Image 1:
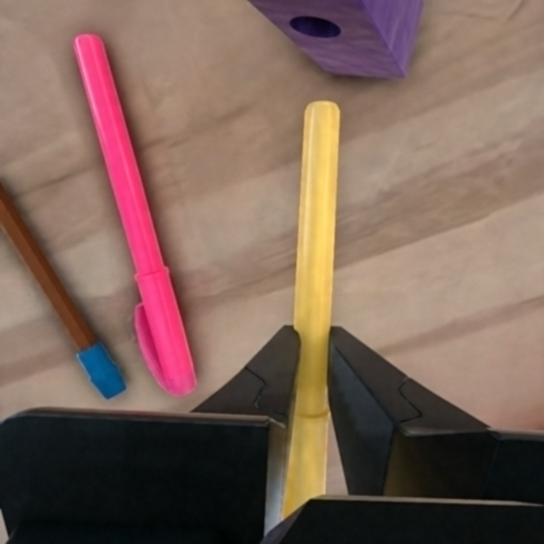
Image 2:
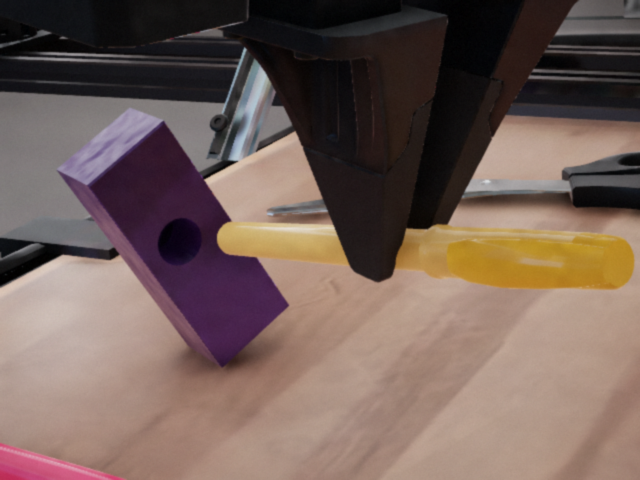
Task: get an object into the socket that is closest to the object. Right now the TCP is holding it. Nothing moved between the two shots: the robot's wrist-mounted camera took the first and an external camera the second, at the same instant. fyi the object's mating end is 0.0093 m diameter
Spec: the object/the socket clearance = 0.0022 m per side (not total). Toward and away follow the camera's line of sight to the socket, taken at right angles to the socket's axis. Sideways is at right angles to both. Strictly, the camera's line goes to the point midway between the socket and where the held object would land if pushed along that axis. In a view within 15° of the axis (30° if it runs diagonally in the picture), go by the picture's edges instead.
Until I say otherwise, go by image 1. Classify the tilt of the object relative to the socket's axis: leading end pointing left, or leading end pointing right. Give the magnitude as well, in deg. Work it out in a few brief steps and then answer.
Leading end at (322, 106)
50 mm back along its center line: (313, 294)
If it were straight, that would be at (286, 284)
The difference has a component of 26.7 px right
At about 3.5 px/mm, that's 26.7 / 3.5 = 7.6 mm
Its back end leans asin(7.6 / 50) = 9° that way, so its leading end points left
Answer: left, 9°
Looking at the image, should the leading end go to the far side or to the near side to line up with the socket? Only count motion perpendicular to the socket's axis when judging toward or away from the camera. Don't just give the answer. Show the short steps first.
Image 1: leading end at (322, 106), socket at (315, 27)
Image 2: leading end at (228, 237), socket at (180, 241)
Let g be the gap along the axis, d the offset away from image 1's camera, and s the offset to the right in image 1
s ≈ 5.9 mm
In image 1 it looks 16.7 mm out along the axis: 0.95 g + 0.32 d - 0.01 s = 16.7
In image 2 it looks -7.0 mm across the axis (down is positive): 0.75 d - 0.66 s = -7.0
Solving: g = 19.0 mm, d = -4.1 mm
Answer: far side
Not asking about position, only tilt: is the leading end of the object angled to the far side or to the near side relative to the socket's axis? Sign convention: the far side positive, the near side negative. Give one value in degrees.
+9
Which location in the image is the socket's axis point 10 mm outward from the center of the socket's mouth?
(307, 69)
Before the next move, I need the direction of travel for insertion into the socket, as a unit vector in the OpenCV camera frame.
[0.18, -0.95, -0.25]
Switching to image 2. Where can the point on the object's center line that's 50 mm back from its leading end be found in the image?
(346, 245)
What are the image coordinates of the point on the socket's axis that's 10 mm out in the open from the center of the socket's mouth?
(196, 250)
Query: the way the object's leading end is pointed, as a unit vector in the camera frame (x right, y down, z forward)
[-0.63, -0.04, 0.78]
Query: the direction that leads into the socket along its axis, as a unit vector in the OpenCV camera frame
[-0.53, -0.23, 0.81]
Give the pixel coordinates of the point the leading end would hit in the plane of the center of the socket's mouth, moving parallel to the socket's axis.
(196, 222)
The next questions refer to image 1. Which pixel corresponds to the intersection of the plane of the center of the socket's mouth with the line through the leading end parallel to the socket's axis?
(339, 25)
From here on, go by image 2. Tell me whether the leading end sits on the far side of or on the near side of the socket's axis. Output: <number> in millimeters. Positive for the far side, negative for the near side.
+1.8
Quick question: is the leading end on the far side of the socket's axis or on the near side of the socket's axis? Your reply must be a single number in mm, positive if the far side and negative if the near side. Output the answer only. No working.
+1.8
